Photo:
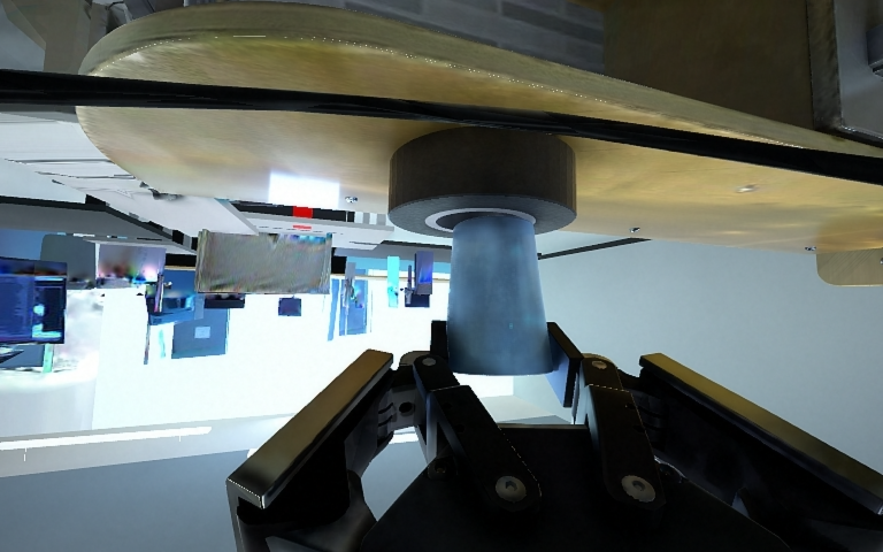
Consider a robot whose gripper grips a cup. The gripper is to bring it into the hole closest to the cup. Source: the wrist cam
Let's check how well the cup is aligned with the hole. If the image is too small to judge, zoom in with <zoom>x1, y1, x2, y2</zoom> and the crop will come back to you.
<zoom>390, 160, 620, 390</zoom>
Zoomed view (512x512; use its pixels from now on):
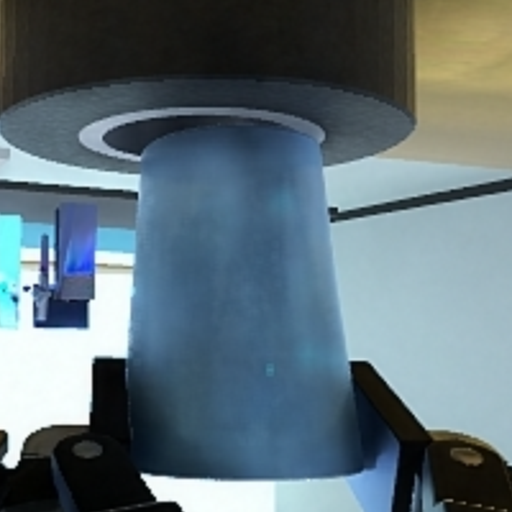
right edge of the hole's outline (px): (300, 139)

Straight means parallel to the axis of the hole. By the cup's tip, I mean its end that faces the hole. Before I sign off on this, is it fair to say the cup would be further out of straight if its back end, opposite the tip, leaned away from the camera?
No

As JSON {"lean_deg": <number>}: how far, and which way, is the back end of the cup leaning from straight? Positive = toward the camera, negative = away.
{"lean_deg": 4}
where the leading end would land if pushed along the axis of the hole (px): (229, 142)
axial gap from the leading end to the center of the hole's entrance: 1.9 mm
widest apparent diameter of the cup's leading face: 180 px
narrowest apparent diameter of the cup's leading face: 52 px
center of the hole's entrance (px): (199, 140)
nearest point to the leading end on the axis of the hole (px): (199, 149)
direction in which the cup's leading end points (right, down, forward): [0.00, -0.99, 0.15]

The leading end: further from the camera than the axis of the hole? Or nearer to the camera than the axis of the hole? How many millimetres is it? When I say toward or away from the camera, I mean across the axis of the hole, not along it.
Unclear from this view: probably between 2.0 mm nearer and 8.0 mm further. I'd look again from closer, or from another side.
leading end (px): (229, 151)
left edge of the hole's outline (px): (102, 141)

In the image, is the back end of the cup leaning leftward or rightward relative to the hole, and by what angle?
Rightward, 2°

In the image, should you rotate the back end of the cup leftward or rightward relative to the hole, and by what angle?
Leftward, 2°
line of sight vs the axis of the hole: 77°
